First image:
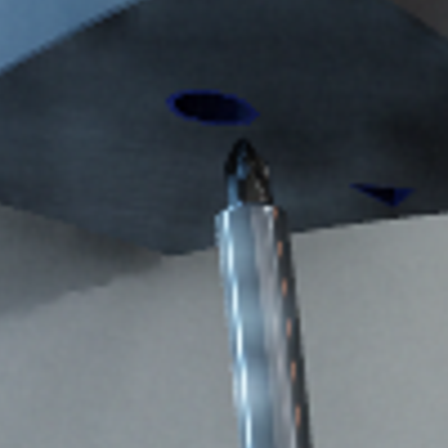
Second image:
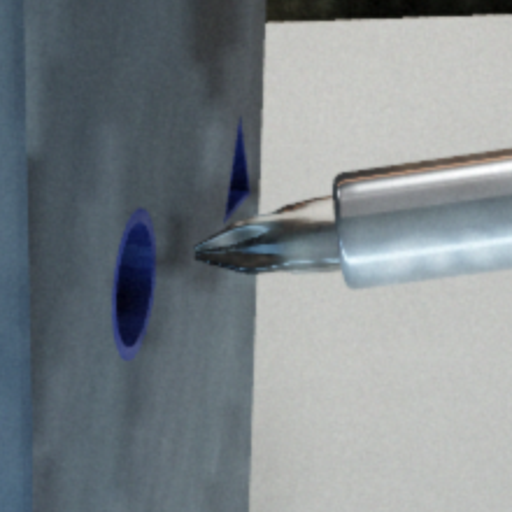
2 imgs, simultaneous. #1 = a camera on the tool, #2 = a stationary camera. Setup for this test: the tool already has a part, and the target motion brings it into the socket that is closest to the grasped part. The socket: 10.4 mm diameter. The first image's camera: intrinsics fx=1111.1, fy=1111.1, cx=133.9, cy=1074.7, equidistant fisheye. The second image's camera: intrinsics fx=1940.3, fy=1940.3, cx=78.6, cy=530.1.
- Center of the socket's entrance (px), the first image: [212, 108]
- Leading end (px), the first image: [242, 139]
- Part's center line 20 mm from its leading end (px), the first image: [257, 263]
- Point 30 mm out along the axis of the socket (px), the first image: [180, 295]
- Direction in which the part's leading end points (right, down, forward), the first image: [-0.09, -0.92, -0.37]
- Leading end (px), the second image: [194, 253]
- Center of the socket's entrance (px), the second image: [134, 284]
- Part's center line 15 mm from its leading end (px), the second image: [374, 228]
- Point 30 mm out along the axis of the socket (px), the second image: [502, 320]
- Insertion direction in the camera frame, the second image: [-0.95, -0.13, 0.29]
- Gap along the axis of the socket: 3.8 mm
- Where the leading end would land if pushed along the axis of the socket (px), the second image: [150, 249]
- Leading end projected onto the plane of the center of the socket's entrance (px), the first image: [246, 117]

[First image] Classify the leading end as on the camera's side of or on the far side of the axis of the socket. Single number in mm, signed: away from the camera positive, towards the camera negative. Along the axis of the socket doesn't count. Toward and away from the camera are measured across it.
+1.4

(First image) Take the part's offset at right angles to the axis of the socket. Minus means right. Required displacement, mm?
4.7 mm

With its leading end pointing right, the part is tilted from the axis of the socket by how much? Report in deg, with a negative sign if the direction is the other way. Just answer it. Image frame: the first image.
-14

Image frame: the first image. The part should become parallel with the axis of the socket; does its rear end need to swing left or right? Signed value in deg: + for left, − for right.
+14

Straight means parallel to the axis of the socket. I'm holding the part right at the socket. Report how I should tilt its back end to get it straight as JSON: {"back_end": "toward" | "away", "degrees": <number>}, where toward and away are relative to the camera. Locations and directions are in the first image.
{"back_end": "away", "degrees": 3}

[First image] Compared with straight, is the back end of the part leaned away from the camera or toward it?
Toward the camera

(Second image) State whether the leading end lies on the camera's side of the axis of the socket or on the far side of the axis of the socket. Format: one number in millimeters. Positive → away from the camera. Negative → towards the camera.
+3.9

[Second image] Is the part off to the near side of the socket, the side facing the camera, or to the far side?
far
